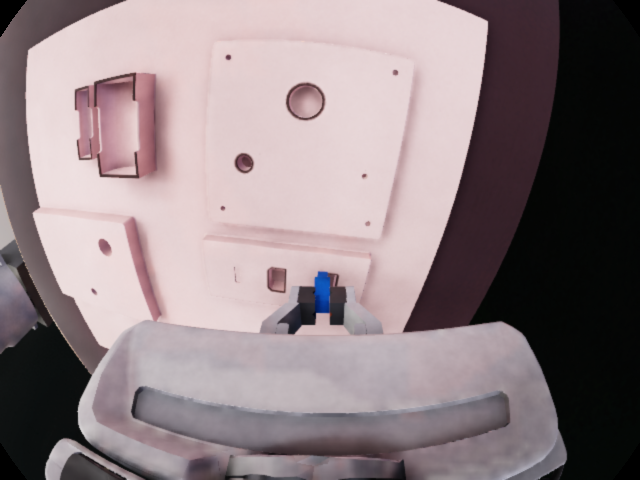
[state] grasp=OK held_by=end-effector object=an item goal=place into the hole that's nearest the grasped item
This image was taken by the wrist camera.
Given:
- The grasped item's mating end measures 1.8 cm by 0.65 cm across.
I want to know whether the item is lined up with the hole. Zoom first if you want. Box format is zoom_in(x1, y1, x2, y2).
zoom_in(270, 200, 380, 310)
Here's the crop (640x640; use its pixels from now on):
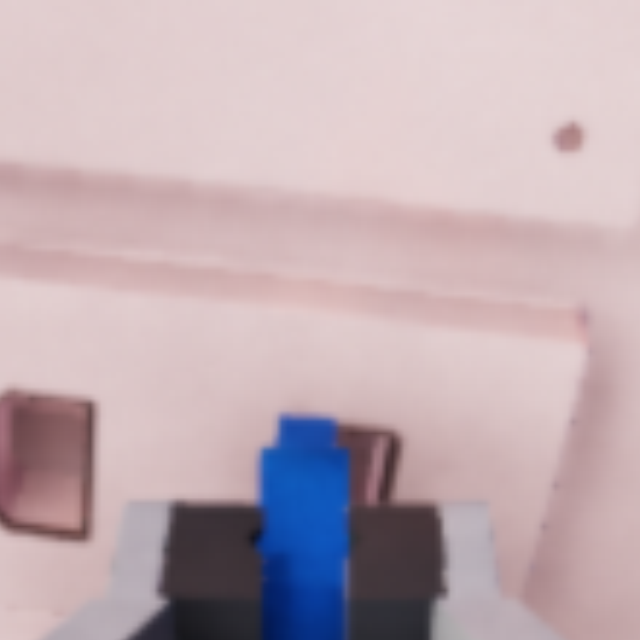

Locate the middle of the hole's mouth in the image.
[342, 500]

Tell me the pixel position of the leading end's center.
[307, 482]

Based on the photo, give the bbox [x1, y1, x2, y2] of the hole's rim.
[298, 431, 390, 565]

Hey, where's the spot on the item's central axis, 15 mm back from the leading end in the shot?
[304, 561]

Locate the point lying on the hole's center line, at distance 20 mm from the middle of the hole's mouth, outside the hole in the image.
[345, 613]

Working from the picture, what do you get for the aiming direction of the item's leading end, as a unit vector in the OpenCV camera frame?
[0.03, -0.41, 0.91]

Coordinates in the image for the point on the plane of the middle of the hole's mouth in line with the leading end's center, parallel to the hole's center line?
[308, 437]

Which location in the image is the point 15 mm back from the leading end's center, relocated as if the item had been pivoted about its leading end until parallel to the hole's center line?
[306, 570]

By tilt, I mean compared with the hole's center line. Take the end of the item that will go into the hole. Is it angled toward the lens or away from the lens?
Away from the lens

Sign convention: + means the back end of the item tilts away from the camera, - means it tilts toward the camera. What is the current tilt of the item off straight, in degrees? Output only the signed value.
-5

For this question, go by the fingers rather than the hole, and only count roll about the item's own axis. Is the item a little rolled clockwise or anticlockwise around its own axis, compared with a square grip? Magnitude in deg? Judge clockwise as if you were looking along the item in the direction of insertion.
0°

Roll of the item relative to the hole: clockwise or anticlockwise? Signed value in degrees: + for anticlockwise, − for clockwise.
8

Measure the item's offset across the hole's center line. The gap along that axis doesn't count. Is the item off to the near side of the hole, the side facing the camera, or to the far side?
near

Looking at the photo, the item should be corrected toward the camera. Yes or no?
No
